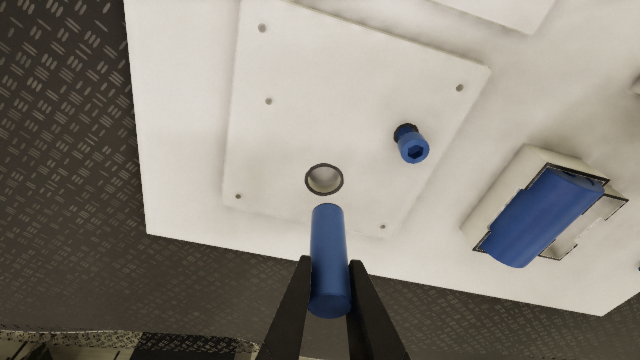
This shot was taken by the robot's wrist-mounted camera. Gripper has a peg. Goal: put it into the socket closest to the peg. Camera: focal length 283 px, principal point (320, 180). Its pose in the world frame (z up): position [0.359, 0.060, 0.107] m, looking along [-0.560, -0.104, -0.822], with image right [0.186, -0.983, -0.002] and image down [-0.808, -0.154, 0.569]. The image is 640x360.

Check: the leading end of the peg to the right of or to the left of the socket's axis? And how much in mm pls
right, 1.3 mm
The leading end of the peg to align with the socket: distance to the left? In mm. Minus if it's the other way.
1.3
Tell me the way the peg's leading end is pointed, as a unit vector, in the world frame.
[0.00, -0.01, -1.00]
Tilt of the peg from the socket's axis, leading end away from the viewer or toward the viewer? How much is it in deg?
0 deg
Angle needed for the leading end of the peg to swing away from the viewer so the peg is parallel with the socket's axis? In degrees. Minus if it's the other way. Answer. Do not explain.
0
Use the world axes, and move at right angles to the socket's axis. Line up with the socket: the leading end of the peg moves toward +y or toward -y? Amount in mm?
+y, 2.1 mm
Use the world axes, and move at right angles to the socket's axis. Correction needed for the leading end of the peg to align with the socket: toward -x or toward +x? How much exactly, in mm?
+x, 3.4 mm
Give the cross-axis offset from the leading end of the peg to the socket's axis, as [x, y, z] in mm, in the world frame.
[3.4, 2.1, 0.0]
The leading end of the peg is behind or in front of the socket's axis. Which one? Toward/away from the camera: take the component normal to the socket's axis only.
behind
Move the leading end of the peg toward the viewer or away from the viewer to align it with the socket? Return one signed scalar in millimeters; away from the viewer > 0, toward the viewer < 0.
-3.7
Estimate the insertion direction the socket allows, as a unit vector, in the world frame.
[0.00, 0.00, -1.00]
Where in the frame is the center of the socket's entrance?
(324, 180)
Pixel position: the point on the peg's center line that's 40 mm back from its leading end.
(329, 285)
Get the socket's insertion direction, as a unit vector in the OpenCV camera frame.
[0.00, -0.57, 0.82]
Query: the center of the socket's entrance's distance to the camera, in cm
15.8 cm
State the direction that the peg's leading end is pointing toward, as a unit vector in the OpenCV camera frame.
[0.01, -0.57, 0.82]
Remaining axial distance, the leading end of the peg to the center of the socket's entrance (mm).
24.3 mm
